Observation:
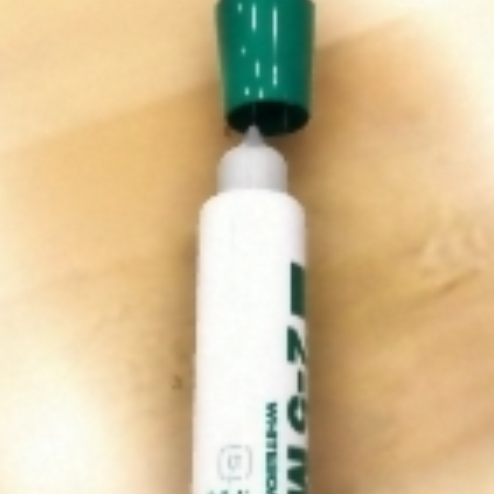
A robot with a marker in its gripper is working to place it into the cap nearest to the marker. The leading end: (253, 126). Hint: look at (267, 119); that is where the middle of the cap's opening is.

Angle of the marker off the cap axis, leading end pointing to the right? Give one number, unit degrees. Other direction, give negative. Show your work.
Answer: Leading end at (253, 126)
50 mm back along its center line: (251, 414)
If it were straight, that would be at (259, 414)
The difference has a component of 7.7 px to the left
At about 6.43 px/mm, that's 7.7 / 6.43 = 1.2 mm
Its back end leans asin(1.2 / 50) = 1° that way, so its leading end points to the right
Answer: +1

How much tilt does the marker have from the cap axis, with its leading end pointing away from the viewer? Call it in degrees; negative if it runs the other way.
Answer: +1

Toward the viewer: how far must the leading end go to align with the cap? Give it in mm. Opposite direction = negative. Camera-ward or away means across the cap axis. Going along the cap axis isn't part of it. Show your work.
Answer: Leading end at (253, 126), cap at (267, 119)
Gap along the axis ≈ 0.6 mm
Pushed straight in, it lands at (253, 123)
Its miss has a component of 3.8 px away from the viewer
Scale that way ≈ 2.52 px/mm
Offset = 3.8 / 2.52 = 1.5 mm
Answer: +1.5
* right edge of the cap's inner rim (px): (307, 118)
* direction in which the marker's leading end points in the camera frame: [-0.03, -0.92, 0.40]
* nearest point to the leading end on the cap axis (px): (267, 122)
